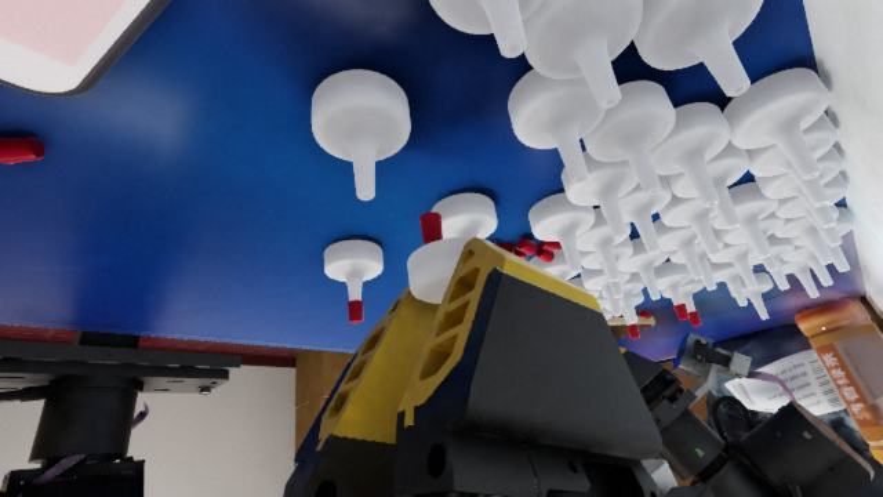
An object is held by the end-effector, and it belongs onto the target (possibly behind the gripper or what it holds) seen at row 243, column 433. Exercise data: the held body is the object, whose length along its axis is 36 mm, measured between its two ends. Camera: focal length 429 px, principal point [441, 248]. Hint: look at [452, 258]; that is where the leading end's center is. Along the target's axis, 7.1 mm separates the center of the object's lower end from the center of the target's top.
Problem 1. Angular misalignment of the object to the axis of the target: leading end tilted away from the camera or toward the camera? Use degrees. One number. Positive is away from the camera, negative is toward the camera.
-0.2
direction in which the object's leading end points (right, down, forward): [-0.12, -0.89, 0.44]
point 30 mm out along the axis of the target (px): [444, 323]
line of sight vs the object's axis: 65.6°
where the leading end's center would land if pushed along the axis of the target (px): [450, 240]
